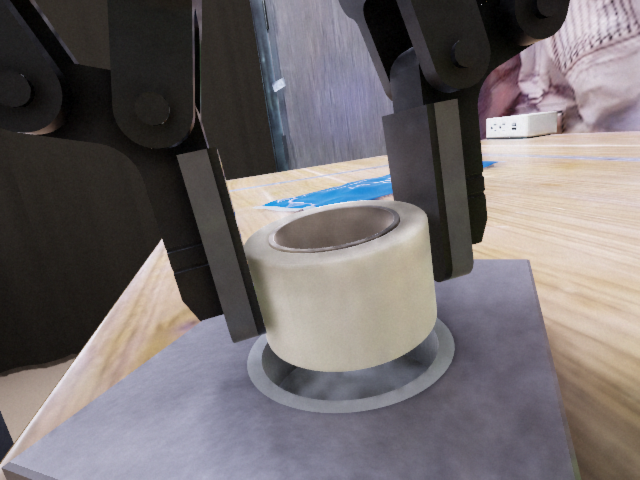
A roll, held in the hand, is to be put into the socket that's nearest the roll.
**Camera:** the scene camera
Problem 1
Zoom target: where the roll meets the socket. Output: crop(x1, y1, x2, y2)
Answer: crop(200, 180, 490, 470)
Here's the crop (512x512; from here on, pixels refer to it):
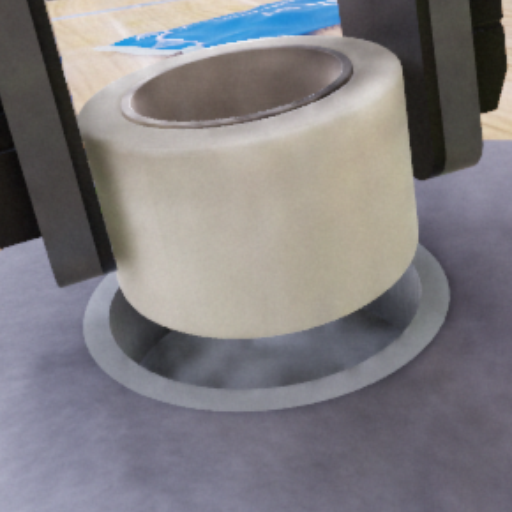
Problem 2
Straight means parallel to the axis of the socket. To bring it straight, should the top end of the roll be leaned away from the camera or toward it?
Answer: Lean it 4 degrees away from the camera.
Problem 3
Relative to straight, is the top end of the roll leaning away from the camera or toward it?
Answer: It leans 4 degrees toward the camera.
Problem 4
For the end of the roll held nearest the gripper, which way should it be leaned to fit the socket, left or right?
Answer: right
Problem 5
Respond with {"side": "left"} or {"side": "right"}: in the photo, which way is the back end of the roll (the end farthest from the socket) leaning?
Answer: {"side": "left"}
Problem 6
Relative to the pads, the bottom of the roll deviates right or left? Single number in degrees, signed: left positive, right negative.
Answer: 0
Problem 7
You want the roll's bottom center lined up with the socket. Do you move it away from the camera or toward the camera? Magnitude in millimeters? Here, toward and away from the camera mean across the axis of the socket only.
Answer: Toward, 1.5 mm
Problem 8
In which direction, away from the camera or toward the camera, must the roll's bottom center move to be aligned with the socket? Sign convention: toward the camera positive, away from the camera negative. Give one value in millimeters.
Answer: 1.5
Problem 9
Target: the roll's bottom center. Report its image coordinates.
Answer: [264, 242]
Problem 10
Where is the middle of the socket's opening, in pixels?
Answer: [261, 286]
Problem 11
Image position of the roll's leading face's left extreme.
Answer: [119, 266]
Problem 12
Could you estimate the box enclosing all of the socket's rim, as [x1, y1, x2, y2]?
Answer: [108, 219, 421, 389]
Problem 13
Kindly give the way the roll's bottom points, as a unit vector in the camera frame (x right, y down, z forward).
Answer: [0.18, 0.93, 0.32]
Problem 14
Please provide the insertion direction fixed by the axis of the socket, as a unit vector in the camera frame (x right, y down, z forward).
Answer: [0.14, 0.96, 0.26]
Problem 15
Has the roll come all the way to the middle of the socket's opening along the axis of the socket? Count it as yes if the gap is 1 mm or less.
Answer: No
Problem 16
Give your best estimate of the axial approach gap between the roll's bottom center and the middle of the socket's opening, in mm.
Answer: 5.6 mm
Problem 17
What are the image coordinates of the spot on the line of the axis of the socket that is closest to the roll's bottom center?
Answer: [256, 248]
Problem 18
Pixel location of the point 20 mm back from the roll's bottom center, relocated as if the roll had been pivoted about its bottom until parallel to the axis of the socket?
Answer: [245, 99]
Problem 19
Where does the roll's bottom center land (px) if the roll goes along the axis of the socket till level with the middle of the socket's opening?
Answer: [269, 280]
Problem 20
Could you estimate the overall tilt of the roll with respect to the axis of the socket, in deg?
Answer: 5 deg
